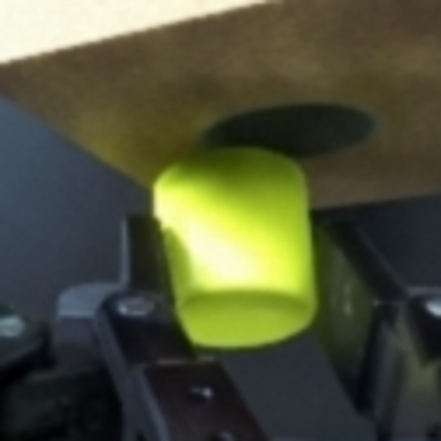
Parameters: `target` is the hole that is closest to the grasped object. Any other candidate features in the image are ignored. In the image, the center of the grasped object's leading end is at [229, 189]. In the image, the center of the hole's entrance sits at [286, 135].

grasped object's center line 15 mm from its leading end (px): [233, 254]
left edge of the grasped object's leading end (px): [155, 196]
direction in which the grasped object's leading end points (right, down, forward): [0.01, -0.91, 0.41]
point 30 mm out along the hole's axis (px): [295, 292]
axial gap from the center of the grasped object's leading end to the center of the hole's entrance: 5.8 mm
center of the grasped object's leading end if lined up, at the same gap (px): [288, 165]
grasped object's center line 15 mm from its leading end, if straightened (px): [232, 261]
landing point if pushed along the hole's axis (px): [227, 162]
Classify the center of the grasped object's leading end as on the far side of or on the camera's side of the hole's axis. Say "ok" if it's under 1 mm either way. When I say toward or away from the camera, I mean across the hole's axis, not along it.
far side
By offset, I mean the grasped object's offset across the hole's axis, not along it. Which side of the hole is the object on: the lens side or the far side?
the far side
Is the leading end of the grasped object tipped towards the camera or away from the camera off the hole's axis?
away
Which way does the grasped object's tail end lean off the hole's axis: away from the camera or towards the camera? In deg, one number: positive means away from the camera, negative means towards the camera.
-17
